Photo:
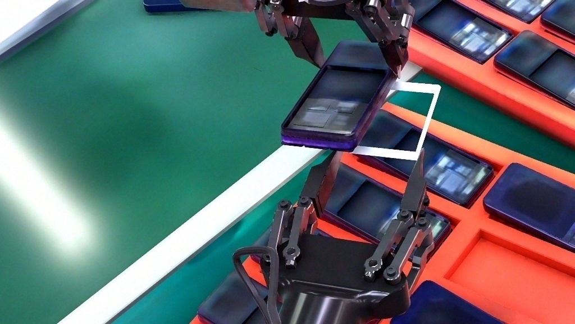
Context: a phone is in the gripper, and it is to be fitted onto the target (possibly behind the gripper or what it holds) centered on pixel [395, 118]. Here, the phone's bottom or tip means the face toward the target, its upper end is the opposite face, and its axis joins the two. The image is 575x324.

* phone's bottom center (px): [347, 99]
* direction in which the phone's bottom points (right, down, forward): [0.13, 0.82, 0.55]
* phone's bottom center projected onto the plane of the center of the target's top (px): [351, 114]
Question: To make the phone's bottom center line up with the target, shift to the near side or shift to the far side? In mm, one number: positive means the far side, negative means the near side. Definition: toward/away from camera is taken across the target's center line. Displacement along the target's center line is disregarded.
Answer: -12.1
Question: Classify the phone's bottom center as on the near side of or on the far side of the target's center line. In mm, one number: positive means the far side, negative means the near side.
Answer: 12.1
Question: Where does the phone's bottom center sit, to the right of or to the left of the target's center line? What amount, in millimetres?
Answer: 29.8 mm left
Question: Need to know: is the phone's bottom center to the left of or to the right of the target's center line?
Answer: left
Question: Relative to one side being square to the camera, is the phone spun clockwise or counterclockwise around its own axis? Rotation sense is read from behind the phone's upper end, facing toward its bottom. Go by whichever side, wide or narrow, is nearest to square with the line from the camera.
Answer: clockwise
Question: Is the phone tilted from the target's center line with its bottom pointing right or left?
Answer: left
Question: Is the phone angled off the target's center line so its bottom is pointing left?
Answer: yes
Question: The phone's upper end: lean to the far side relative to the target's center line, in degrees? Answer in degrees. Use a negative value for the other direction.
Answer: 12.4
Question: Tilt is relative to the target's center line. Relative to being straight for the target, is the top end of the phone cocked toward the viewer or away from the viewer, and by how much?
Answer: Away from the viewer, 12.4°
